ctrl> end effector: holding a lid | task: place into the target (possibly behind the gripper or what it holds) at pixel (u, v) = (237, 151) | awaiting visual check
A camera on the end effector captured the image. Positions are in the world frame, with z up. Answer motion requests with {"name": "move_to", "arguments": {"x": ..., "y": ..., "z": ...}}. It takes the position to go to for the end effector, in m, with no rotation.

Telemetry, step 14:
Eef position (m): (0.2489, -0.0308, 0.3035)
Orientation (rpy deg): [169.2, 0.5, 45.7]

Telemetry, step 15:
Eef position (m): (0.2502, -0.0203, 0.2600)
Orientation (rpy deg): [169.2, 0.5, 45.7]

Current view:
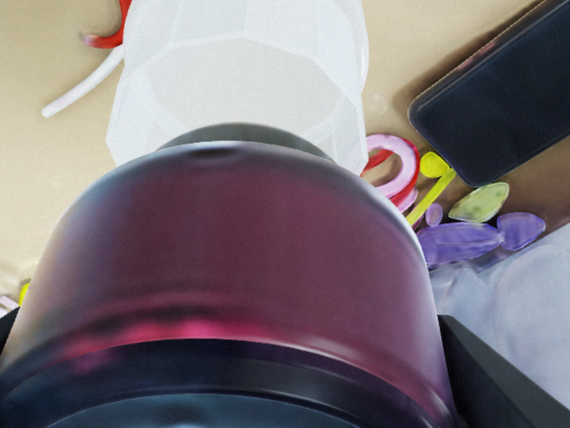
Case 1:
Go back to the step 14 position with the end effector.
{"name": "move_to", "arguments": {"x": 0.2489, "y": -0.0308, "z": 0.3035}}
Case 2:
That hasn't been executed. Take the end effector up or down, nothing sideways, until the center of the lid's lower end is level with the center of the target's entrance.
{"name": "move_to", "arguments": {"x": 0.2502, "y": -0.0203, "z": 0.2405}}
